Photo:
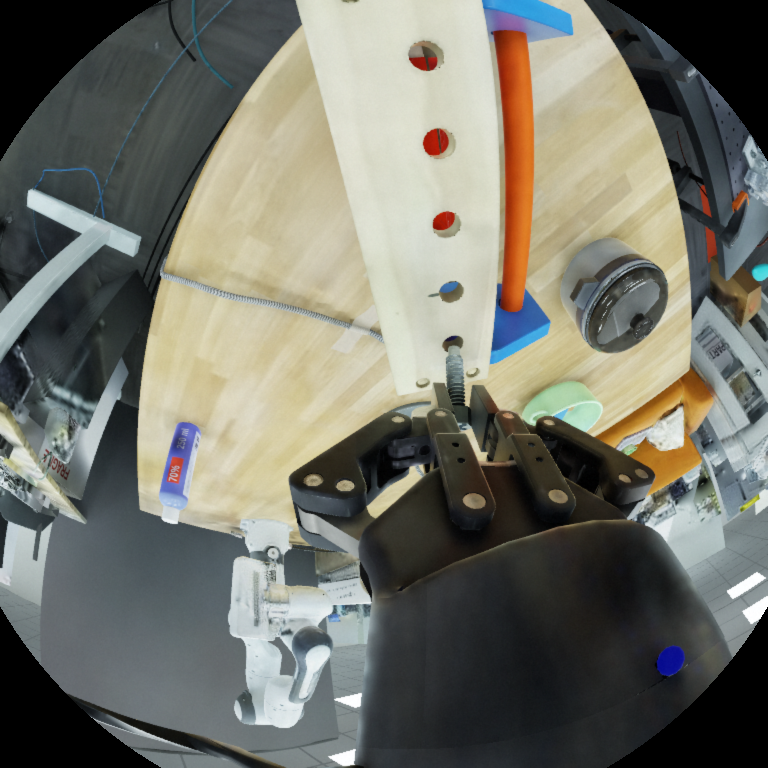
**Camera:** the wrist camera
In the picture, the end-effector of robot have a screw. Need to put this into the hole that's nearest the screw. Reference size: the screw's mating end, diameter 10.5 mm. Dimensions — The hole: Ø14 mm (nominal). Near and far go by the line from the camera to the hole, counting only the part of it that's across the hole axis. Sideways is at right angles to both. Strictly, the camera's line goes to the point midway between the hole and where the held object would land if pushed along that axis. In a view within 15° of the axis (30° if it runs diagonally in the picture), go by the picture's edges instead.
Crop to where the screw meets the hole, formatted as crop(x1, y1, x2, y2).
crop(400, 300, 500, 400)
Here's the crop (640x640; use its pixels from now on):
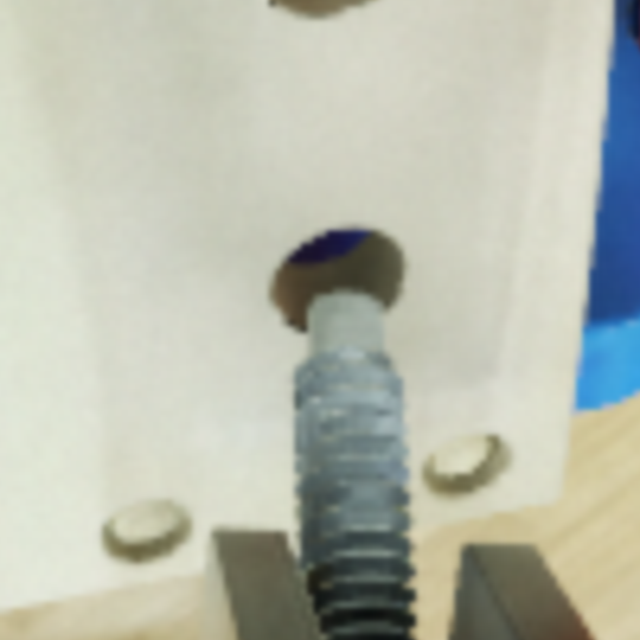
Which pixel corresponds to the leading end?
(344, 307)
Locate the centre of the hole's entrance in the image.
(340, 281)
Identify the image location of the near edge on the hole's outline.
(322, 234)
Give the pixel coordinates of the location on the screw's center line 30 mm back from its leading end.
(357, 590)
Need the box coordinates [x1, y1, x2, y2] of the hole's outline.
[273, 229, 407, 331]
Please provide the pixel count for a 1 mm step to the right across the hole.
9.9
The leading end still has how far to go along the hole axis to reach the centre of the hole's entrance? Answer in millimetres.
4 mm
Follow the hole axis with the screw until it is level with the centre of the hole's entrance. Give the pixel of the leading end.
(335, 283)
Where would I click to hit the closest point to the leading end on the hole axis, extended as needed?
(349, 306)
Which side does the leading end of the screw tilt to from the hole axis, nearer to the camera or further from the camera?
nearer
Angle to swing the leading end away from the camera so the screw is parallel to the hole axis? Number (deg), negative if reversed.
11
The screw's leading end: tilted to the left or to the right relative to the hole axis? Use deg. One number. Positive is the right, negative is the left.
15
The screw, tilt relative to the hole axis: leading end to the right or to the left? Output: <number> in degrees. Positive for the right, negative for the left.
15
